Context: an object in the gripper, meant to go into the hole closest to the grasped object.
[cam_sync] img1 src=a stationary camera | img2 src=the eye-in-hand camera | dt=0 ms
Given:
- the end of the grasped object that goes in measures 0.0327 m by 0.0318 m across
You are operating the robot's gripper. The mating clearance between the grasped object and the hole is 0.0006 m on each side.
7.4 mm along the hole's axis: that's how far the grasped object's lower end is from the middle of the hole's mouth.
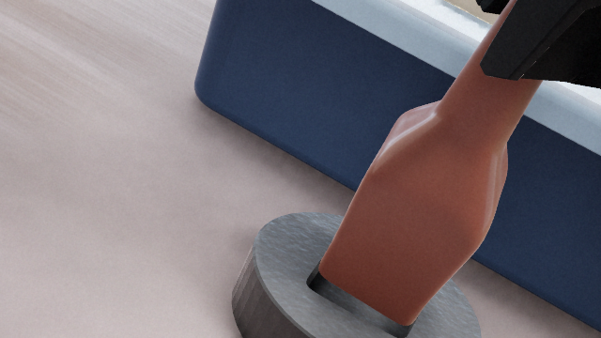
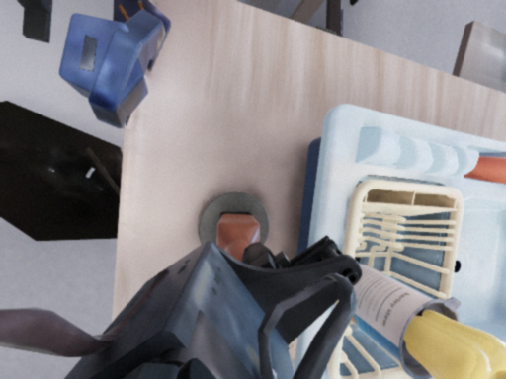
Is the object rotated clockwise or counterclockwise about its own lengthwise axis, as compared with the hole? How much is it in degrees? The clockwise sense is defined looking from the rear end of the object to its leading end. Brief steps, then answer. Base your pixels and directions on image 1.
Across its leading end, its midline runs from (333, 240) to (427, 296)
Matched to the hole, that would run from (334, 239) to (426, 297)
So it's rolled about 2° counterclockwise
Answer: Counterclockwise, 2 deg
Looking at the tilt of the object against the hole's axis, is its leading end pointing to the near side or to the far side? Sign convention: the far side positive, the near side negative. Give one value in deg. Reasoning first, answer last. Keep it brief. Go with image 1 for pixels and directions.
If it were straight, the object would be seen about 60° from end-on
It's seen about 47° from end-on
Its rear end leans 60 - 47 = 13° to the near side, so its leading end points to the far side
Answer: 13
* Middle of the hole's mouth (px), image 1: (369, 287)
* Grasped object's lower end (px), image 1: (380, 268)
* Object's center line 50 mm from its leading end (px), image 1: (457, 148)
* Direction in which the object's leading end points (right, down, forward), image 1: [-0.34, 0.68, 0.65]
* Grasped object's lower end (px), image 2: (237, 229)
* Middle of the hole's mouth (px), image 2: (235, 228)
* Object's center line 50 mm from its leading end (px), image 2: (238, 247)
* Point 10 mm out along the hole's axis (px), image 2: (238, 230)
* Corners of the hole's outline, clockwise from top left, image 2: (220, 211), (252, 212), (250, 243), (217, 244)
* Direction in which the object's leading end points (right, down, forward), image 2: [-0.08, -0.11, 0.99]
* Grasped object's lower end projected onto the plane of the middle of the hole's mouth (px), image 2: (235, 228)
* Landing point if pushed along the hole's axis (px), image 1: (369, 287)
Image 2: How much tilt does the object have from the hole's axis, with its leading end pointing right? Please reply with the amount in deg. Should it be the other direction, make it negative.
13
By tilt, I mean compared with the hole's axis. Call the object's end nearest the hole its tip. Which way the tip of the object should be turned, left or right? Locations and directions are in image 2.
It should be turned to the left.
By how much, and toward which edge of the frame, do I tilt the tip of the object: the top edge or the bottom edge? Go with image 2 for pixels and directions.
2° toward the bottom edge
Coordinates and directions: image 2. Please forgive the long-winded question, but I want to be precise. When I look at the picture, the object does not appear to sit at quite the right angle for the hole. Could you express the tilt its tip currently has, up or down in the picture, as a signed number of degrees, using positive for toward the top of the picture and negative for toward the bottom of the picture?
+2°
